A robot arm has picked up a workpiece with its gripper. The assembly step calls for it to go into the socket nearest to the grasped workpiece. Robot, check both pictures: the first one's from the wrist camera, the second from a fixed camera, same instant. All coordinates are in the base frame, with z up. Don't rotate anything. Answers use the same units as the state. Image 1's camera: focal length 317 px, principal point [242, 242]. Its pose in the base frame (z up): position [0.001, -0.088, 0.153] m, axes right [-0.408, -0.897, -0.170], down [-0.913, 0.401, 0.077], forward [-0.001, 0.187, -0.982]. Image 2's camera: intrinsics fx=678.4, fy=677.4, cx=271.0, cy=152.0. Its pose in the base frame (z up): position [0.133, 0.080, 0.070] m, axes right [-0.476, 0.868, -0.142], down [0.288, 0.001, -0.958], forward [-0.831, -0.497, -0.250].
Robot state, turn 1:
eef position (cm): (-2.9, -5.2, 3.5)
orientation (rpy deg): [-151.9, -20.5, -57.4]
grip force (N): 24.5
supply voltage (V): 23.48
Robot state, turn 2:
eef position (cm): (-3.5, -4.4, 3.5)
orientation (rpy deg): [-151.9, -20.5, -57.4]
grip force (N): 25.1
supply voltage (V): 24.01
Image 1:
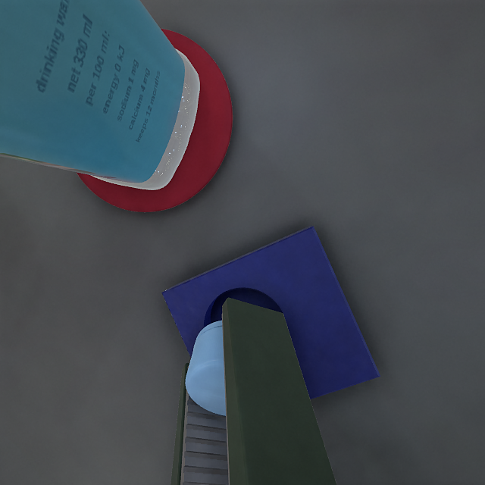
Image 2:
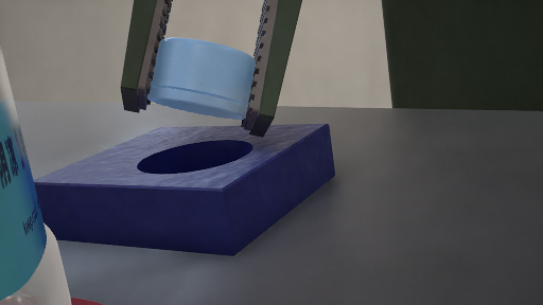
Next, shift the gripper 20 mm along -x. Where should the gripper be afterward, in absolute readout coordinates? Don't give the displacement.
(-5.5, -4.4, 3.5)
